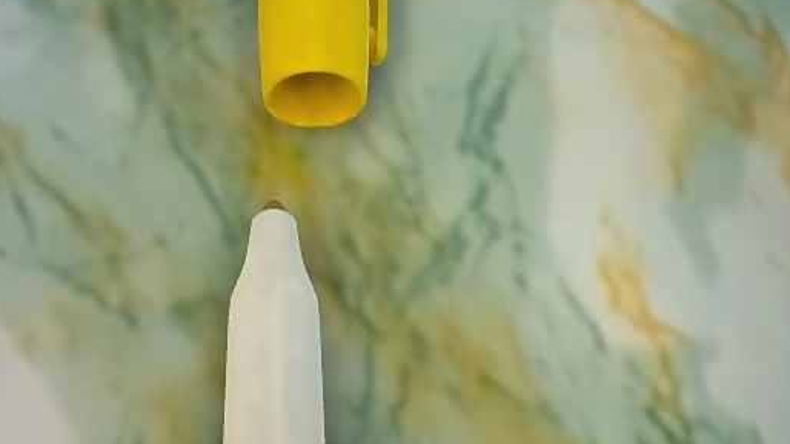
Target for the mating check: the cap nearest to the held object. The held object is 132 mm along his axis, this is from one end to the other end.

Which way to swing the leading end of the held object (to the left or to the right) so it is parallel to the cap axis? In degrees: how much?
0°
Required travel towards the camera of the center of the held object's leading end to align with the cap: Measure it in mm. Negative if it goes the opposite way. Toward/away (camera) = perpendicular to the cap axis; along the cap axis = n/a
-3.7
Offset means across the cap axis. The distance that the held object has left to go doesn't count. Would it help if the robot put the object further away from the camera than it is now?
Yes
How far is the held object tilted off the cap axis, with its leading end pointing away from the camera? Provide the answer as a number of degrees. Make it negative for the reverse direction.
7
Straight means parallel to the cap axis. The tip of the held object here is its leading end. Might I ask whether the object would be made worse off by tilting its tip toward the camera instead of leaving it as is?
No
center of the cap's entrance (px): (315, 99)
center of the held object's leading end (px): (273, 201)
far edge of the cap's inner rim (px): (314, 126)
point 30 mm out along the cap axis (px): (319, 367)
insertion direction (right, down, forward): [0.00, -0.90, 0.44]
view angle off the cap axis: 55°
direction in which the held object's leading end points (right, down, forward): [0.00, -0.83, 0.55]
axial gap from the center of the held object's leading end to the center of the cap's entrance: 14.2 mm
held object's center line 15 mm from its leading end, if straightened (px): (273, 343)
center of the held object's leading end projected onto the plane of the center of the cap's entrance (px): (273, 78)
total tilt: 7°
